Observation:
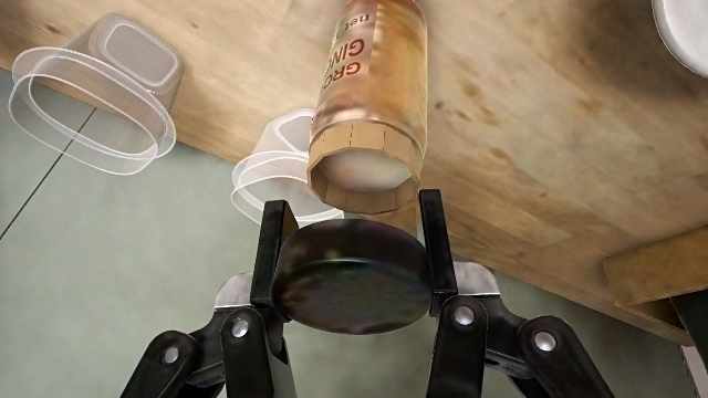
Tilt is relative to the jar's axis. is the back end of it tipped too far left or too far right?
right
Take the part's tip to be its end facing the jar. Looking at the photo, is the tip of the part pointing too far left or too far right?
It's pointing too far left.
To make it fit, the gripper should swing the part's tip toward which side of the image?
Right
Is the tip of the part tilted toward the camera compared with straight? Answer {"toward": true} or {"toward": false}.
{"toward": false}
